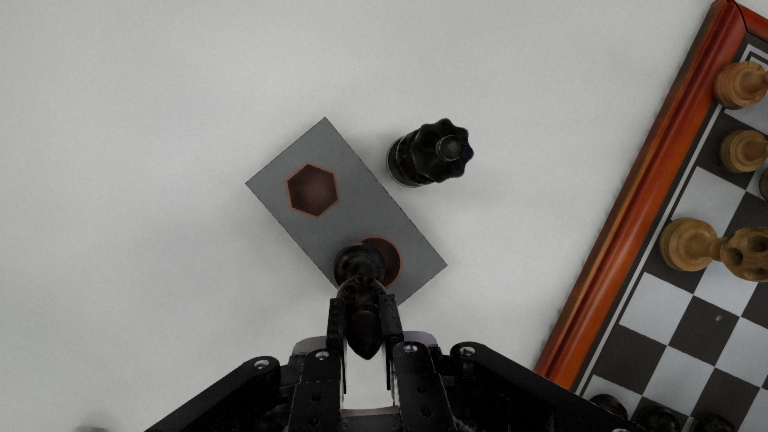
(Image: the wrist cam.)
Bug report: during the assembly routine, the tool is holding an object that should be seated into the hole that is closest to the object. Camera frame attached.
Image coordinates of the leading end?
(359, 266)
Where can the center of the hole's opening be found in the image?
(374, 263)
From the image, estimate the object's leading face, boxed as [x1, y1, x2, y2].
[333, 241, 385, 290]
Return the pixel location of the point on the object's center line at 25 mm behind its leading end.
(360, 285)
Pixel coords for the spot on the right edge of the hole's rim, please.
(400, 263)
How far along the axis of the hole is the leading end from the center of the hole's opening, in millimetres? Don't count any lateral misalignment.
Can't tell exactly when looking along the axis: probably 0 to 10 mm. A side view would help.
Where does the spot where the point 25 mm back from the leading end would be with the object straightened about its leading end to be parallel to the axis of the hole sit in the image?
(359, 276)
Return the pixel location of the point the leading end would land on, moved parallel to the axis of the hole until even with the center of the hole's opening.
(359, 264)
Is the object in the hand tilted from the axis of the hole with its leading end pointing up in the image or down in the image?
Up
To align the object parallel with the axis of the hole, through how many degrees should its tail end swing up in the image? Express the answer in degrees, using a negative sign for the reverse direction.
+11
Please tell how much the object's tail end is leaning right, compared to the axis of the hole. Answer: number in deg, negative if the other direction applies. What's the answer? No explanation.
+1
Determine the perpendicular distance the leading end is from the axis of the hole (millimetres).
9.0
